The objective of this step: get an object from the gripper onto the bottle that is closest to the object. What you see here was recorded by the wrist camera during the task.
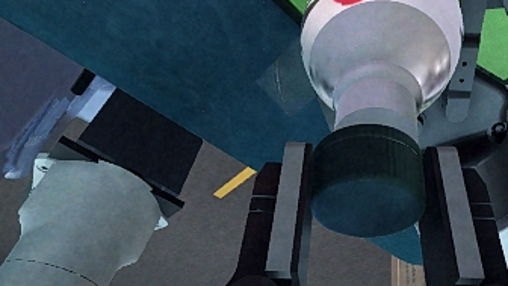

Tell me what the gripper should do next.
Tilt the object's back end 3.7 degrees to the left and 3.2 degrees nearer to the camera, pivoting on its leading end. Shift the object 2 mm to the right and 4 mm further from the camera. Then slide it straight on.
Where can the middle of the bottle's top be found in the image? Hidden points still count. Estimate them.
(375, 141)
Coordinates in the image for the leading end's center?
(366, 161)
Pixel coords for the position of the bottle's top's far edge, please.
(373, 169)
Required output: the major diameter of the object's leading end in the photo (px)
110
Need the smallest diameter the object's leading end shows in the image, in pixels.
70
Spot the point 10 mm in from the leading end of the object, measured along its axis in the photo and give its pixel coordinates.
(367, 189)
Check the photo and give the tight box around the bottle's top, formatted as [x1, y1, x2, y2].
[333, 107, 417, 169]
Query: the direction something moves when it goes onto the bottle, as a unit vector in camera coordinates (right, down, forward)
[0.10, -0.78, 0.62]
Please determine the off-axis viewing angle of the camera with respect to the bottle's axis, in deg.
44.2
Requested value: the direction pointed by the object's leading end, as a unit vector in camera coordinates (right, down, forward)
[0.03, -0.81, 0.58]
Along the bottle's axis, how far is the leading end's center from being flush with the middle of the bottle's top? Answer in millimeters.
12 mm
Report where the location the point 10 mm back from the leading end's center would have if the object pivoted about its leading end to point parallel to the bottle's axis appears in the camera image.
(364, 188)
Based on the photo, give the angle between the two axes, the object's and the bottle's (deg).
4.9
